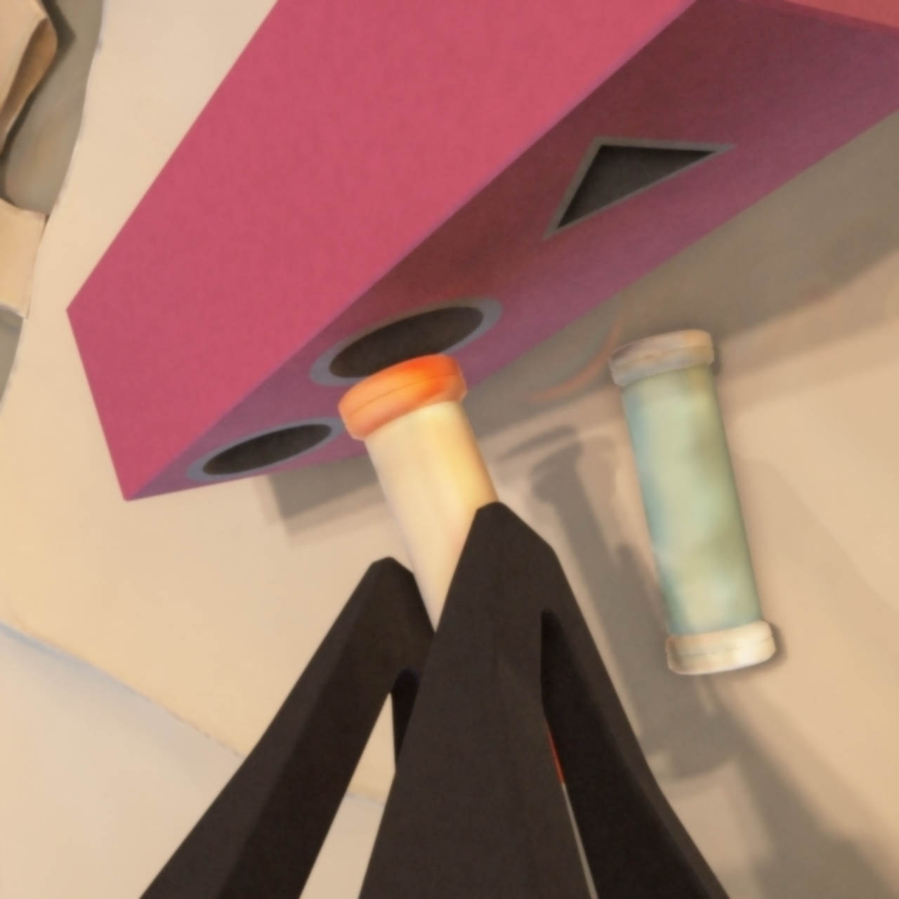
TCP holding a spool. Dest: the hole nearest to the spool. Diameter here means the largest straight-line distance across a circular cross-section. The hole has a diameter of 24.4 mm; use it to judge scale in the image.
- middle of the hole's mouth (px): (406, 344)
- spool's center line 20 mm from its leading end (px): (445, 511)
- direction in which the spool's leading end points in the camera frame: [-0.35, -0.92, 0.15]
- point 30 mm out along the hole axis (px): (476, 536)
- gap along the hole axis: 5.7 mm
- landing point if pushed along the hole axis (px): (382, 342)
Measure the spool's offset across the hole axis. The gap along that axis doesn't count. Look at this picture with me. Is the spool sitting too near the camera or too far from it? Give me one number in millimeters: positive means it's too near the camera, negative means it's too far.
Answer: +4.9 mm
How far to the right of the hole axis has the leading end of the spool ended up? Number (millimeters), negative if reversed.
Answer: -3.2
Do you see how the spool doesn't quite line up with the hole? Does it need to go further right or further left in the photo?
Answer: It needs to go further right.
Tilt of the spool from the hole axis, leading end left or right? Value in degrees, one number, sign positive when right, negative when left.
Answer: -1
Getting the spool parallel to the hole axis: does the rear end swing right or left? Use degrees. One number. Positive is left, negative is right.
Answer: 1
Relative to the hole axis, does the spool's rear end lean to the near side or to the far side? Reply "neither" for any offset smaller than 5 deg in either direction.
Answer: neither
